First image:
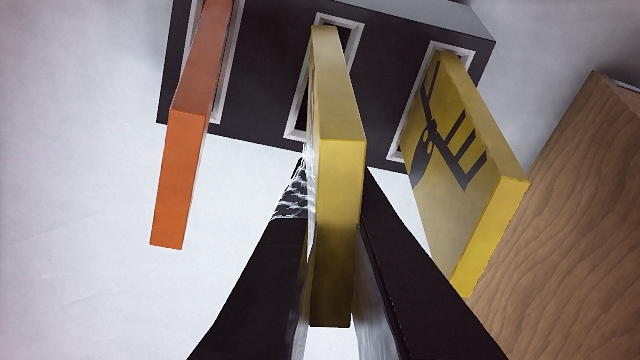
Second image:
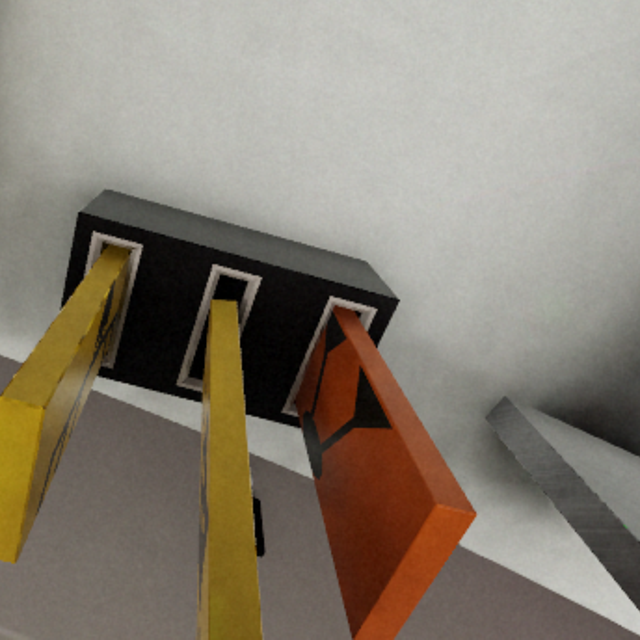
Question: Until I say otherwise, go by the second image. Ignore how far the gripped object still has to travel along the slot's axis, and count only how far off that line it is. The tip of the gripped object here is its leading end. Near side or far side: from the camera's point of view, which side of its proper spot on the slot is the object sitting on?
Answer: Far side
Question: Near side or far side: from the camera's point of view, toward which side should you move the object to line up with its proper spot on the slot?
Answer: Near side
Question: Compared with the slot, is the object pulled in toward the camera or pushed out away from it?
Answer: Pushed out
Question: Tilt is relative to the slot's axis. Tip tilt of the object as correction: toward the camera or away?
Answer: As correction, the tip should be tilted 10° away from the camera.
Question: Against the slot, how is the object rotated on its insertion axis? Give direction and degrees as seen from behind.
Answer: Anticlockwise 11°
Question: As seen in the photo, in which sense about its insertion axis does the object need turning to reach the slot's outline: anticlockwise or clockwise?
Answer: clockwise
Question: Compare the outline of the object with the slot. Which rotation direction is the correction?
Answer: Clockwise
